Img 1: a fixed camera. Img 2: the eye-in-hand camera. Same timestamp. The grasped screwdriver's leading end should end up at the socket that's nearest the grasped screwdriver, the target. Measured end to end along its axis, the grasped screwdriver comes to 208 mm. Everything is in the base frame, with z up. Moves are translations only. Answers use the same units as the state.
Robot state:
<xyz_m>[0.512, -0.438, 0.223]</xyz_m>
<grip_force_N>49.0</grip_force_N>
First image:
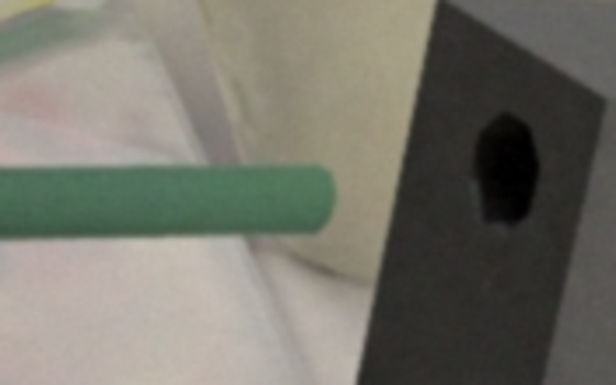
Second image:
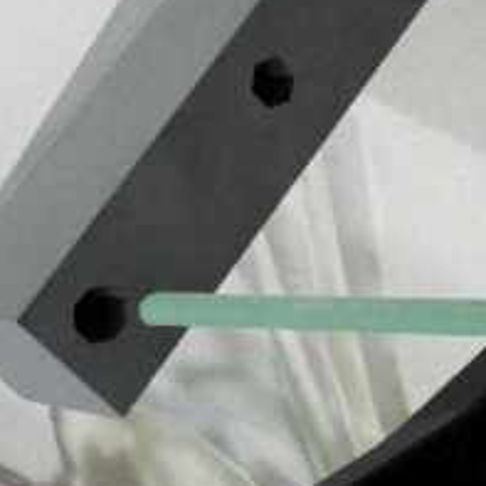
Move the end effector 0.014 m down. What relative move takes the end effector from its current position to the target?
[0.000, 0.000, -0.014]
